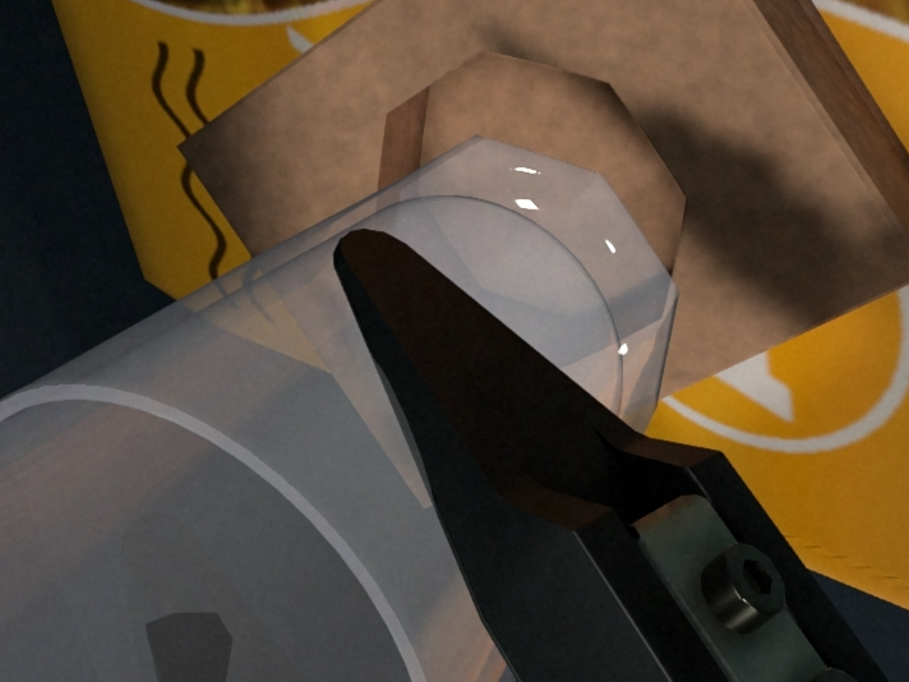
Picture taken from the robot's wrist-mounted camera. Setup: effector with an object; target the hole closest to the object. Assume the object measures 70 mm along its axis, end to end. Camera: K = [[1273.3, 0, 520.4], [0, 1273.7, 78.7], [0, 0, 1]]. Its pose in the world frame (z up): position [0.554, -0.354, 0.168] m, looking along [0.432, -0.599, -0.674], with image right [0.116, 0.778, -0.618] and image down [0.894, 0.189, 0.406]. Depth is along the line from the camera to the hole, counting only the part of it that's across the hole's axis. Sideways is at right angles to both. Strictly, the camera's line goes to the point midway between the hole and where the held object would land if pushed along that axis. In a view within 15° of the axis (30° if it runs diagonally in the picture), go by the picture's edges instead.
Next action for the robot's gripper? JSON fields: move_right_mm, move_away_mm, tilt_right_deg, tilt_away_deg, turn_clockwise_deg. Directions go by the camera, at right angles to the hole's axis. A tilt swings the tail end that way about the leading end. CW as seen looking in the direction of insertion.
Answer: {"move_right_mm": -7.0, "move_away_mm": -0.5, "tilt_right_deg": 2, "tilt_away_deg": -4, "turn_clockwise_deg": 0}
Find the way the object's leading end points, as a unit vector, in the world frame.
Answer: [0.15, -0.24, -0.96]
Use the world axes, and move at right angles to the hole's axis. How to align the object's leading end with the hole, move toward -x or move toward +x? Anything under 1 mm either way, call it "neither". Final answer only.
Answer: -x
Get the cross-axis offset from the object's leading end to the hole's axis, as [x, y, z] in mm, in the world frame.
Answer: [-4.8, -5.0, 0.7]
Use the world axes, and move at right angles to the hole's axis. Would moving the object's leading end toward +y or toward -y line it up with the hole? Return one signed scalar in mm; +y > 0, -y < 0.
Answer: -5.0
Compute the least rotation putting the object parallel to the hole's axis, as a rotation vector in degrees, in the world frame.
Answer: [-4, -2, 0]
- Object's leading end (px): [527, 286]
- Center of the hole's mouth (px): [521, 213]
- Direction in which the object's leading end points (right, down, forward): [0.42, -0.30, 0.85]
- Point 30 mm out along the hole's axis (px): [428, 310]
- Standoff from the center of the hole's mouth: 11.6 mm
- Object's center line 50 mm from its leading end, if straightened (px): [337, 513]
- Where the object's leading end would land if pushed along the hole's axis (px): [557, 250]
